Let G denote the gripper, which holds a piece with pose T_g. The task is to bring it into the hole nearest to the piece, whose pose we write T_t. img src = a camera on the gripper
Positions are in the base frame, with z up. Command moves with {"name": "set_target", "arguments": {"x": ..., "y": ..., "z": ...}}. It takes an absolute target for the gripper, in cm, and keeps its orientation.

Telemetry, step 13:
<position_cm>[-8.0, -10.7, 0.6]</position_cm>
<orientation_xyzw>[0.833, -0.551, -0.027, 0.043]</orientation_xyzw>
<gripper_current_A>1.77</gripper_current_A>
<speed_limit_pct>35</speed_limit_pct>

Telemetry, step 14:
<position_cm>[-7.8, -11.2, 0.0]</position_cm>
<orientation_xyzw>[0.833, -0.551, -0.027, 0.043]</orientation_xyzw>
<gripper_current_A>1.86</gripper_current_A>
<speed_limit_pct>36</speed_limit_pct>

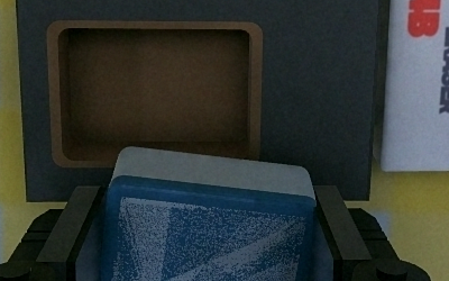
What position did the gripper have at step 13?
[-8.0, -10.7, 0.6]

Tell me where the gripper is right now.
[-7.8, -11.2, 0.0]
